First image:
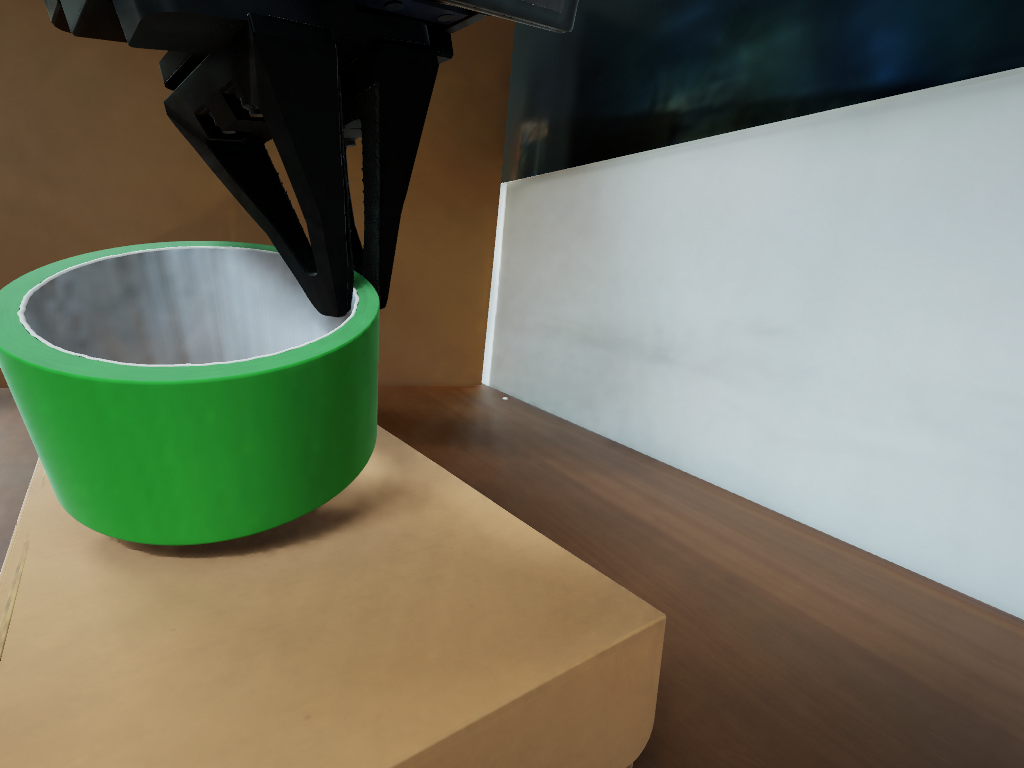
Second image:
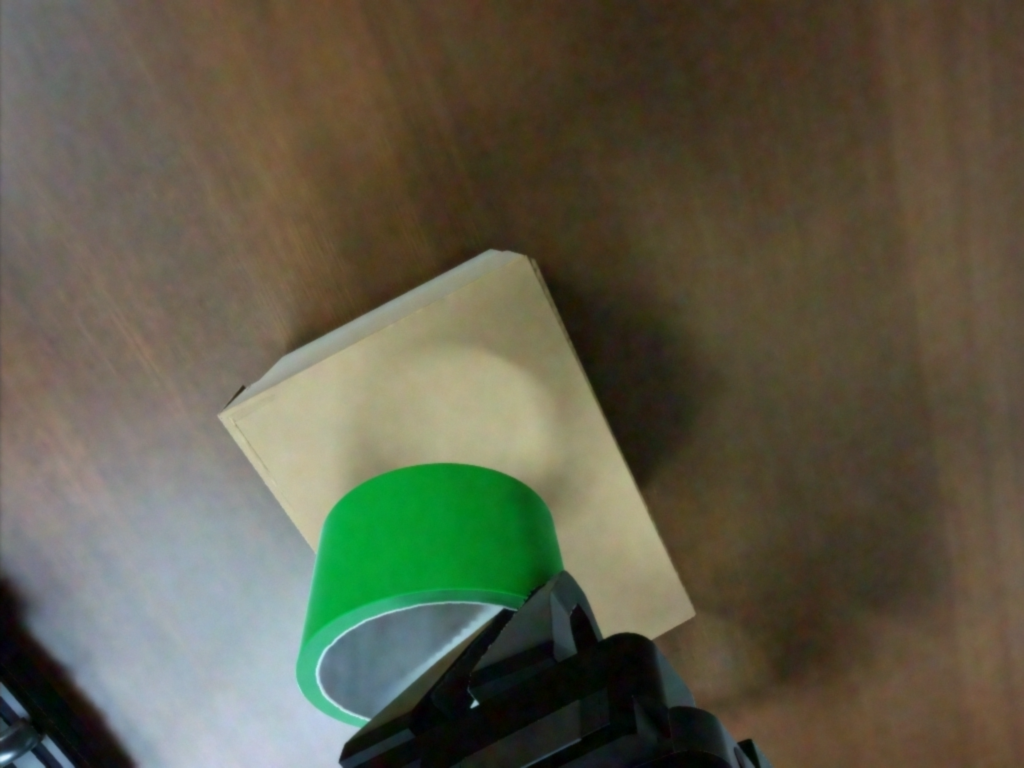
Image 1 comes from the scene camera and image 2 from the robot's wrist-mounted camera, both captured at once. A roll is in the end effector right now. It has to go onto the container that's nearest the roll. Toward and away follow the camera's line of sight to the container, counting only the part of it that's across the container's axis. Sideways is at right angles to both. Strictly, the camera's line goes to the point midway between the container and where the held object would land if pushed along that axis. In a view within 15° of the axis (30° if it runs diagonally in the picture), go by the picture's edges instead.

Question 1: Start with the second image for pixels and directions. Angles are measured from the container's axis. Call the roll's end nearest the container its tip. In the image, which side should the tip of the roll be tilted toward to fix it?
Left

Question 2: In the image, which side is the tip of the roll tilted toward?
Right

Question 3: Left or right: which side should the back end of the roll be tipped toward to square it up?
Right

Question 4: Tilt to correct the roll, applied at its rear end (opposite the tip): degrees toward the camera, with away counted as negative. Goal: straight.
20.7°

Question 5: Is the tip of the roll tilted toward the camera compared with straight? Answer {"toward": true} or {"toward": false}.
{"toward": true}

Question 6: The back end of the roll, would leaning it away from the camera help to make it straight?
No

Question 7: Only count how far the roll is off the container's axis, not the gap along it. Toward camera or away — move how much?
10 mm away from the camera.

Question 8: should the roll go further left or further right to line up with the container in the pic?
further right

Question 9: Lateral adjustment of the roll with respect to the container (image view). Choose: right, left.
Right
